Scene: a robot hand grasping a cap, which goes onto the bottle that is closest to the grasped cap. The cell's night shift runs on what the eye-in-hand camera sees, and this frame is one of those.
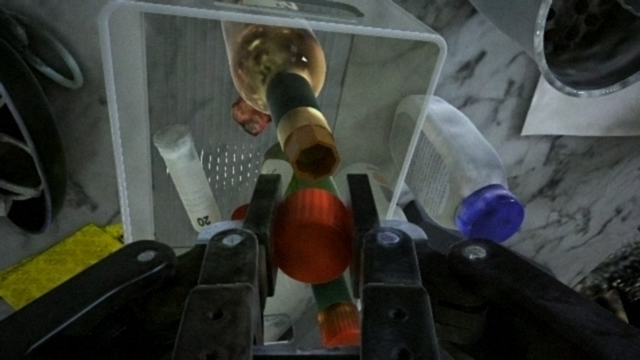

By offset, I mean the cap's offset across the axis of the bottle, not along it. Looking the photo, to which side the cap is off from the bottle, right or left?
Left

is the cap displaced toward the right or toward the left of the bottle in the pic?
toward the left

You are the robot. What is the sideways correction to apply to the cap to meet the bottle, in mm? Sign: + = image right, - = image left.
+7.5 mm

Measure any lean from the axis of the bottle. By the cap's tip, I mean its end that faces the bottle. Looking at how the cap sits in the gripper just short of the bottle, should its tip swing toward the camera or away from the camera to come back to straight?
Its tip should swing 13° toward the camera.

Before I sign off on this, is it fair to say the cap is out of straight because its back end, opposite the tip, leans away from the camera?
No

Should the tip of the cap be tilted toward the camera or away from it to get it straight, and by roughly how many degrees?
Toward the camera, 13°

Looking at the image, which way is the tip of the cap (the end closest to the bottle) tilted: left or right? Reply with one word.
right

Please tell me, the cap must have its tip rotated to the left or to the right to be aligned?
To the left.
